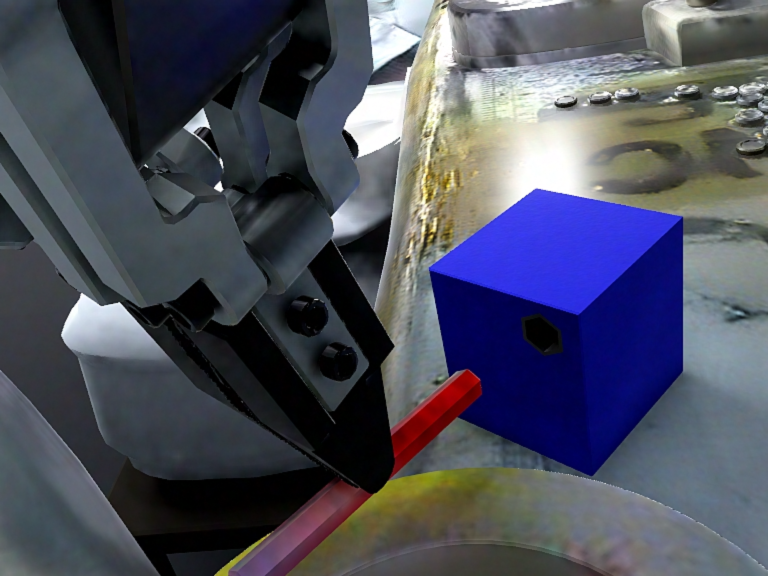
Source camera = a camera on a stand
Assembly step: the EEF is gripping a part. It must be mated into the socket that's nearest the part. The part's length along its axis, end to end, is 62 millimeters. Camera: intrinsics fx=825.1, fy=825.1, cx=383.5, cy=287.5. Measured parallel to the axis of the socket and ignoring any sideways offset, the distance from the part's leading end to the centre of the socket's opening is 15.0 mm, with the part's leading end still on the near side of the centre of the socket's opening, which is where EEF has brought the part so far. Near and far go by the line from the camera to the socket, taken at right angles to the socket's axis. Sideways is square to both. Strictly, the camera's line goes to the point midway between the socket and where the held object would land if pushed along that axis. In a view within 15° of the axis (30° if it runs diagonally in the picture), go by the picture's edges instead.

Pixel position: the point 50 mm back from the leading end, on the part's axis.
(295, 538)
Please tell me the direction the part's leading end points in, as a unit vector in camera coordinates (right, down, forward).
[0.66, -0.48, 0.58]
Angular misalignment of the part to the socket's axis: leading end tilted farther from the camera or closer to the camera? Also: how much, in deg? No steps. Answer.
Farther, 2°
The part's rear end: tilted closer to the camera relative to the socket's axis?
Yes
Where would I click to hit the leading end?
(470, 381)
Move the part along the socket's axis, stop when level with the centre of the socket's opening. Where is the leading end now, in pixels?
(513, 343)
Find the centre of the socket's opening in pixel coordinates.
(541, 334)
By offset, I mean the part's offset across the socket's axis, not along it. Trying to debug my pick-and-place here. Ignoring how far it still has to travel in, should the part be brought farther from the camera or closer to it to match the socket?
Closer
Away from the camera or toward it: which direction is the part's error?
Away from the camera.
